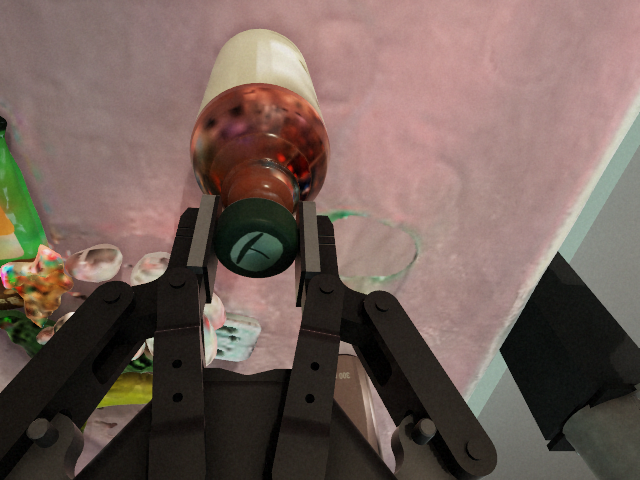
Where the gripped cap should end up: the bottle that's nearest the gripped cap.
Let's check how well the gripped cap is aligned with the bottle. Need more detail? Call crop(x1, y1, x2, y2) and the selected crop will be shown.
crop(210, 180, 320, 290)
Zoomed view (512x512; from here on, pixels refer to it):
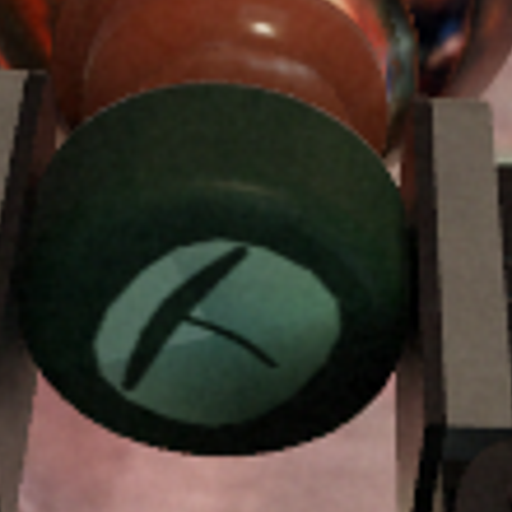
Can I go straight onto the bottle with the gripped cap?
Not yet. Tilt the gripped cap's rear end 2° nearer to the camera, pivoting on its leading end. Move the gripped cap 5.1 mm nearer to the camera. Then push it straight on.
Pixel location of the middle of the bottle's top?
(234,156)
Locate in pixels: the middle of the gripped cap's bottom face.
(226,217)
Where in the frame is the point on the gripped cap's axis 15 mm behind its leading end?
(219,334)
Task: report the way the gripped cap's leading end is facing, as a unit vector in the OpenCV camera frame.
[-0.07, -0.63, 0.77]
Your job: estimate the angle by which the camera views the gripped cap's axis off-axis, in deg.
38°
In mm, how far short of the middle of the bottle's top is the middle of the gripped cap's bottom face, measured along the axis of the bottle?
1.8 mm
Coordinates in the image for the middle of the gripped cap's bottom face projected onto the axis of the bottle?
(234,168)
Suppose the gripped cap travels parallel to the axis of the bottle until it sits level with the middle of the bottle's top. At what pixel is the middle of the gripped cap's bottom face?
(226,205)
